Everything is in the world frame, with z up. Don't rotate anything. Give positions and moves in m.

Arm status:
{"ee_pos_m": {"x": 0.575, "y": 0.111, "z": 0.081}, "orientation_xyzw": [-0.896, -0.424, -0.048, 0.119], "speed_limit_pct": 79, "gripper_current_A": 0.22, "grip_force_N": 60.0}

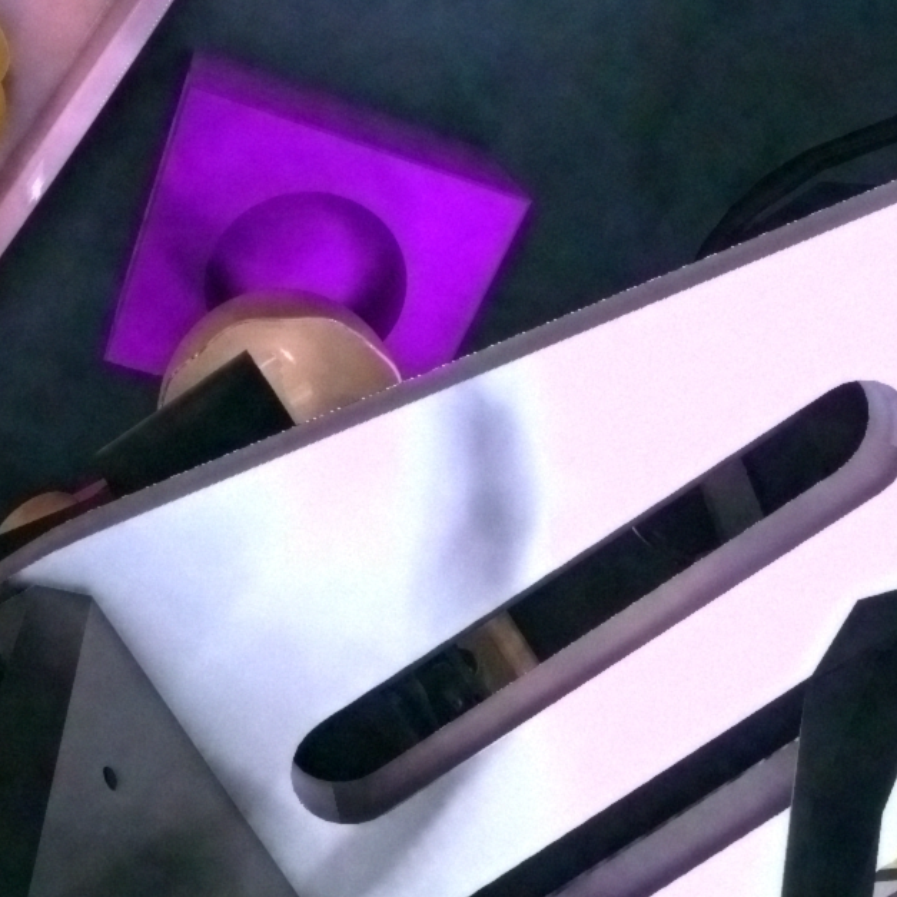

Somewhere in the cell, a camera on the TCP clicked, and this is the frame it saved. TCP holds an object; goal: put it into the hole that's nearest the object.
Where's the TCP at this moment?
{"x": 0.575, "y": 0.111, "z": 0.081}
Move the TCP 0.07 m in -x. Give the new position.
{"x": 0.505, "y": 0.111, "z": 0.081}
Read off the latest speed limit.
79%
